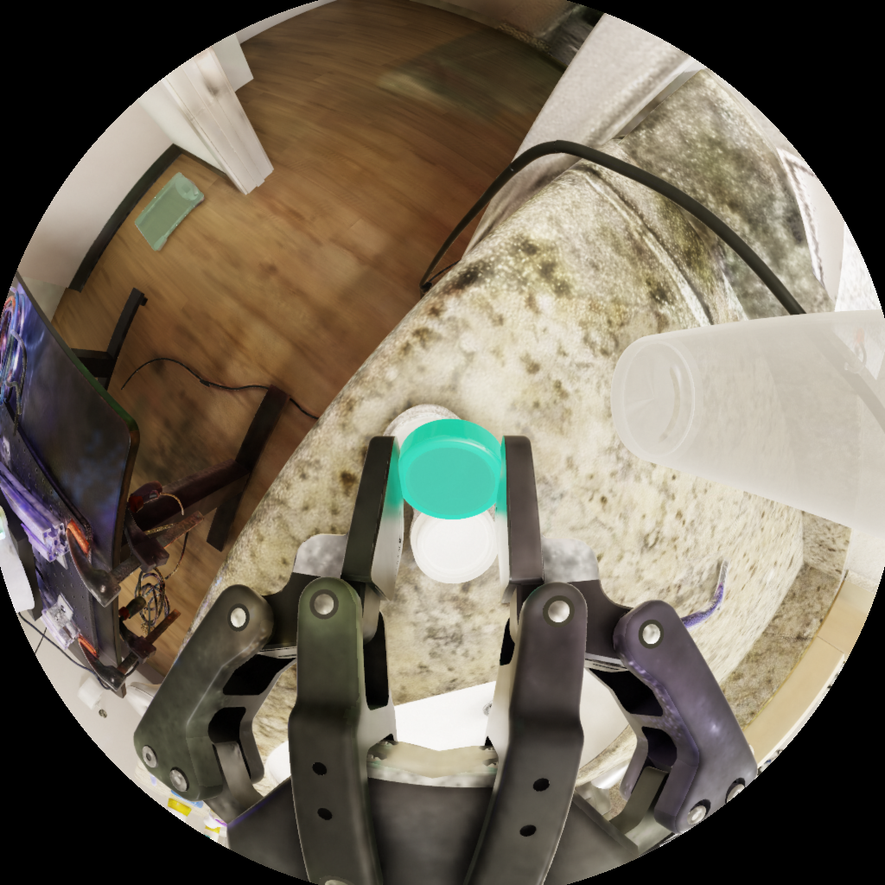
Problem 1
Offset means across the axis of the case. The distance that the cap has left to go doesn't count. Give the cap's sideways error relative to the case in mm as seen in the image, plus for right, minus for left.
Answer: +5.6 mm
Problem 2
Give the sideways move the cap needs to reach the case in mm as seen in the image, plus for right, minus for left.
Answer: -5.6 mm
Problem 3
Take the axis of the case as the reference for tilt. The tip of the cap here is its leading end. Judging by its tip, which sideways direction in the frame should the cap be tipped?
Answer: Left
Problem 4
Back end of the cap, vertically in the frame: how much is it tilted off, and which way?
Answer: 25.7°, down
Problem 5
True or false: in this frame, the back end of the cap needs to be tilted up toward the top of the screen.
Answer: True
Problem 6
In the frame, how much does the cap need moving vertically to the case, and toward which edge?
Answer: 0.7 mm, toward the top edge
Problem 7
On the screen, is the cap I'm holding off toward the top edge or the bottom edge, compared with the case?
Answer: bottom
